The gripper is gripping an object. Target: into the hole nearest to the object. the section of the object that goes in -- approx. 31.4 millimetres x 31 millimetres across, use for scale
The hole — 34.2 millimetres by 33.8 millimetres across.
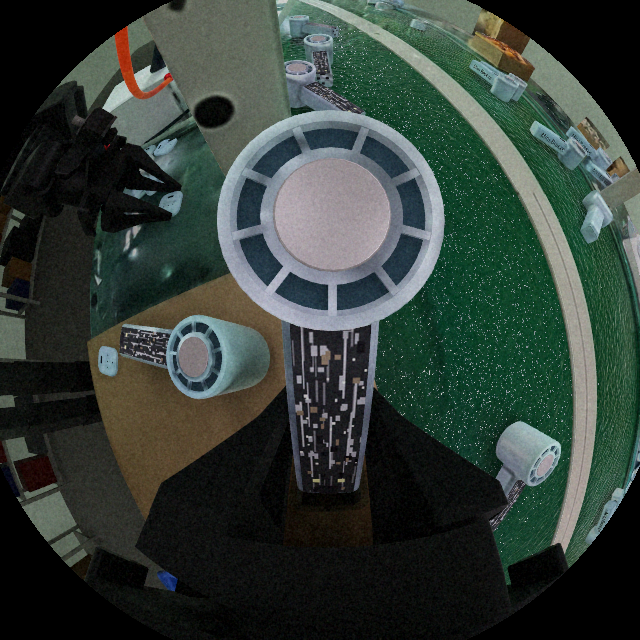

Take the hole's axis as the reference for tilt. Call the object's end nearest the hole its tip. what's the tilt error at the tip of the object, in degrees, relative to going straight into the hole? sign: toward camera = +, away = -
-4°

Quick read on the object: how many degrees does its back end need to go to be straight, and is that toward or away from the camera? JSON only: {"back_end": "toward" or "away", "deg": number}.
{"back_end": "away", "deg": 4}

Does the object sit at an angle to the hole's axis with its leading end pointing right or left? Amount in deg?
0°

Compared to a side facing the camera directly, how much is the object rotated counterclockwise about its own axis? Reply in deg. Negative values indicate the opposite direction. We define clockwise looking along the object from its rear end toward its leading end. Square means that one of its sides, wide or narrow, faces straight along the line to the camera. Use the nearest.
1
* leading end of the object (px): (328, 470)
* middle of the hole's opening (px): (328, 482)
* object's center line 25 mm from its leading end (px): (328, 439)
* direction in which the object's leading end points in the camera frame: [0.01, 0.96, 0.29]
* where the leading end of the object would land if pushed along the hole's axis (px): (328, 482)
